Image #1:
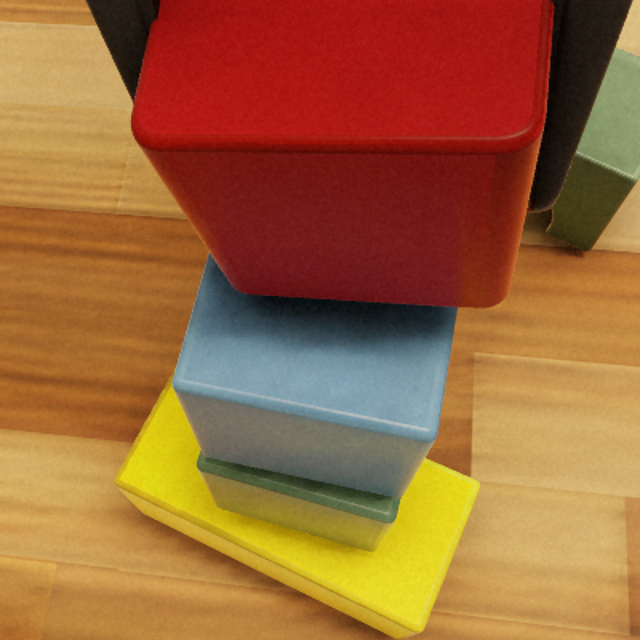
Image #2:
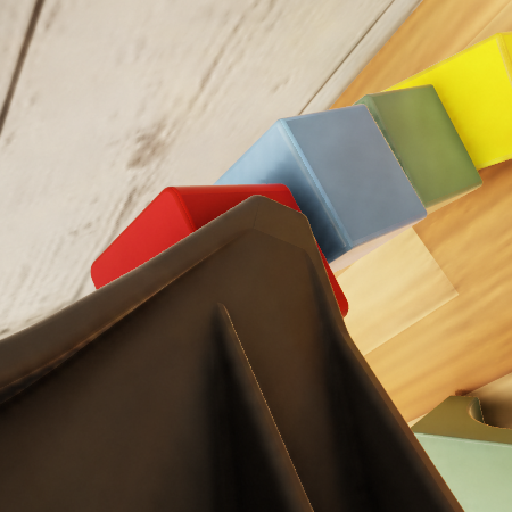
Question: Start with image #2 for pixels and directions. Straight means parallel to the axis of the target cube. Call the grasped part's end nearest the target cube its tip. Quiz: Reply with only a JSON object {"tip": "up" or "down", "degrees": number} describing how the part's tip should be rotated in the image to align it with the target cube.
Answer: {"tip": "up", "degrees": 8.1}

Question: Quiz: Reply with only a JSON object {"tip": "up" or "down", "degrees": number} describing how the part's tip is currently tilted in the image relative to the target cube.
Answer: {"tip": "down", "degrees": 8.1}

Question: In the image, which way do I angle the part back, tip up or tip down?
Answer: Tip up

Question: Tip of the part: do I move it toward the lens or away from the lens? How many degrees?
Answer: Toward the lens, 7.2°

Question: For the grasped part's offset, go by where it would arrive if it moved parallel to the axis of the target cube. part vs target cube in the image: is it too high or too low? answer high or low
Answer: low

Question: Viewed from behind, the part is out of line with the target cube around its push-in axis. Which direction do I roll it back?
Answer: Clockwise

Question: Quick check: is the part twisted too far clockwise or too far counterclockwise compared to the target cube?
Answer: counterclockwise
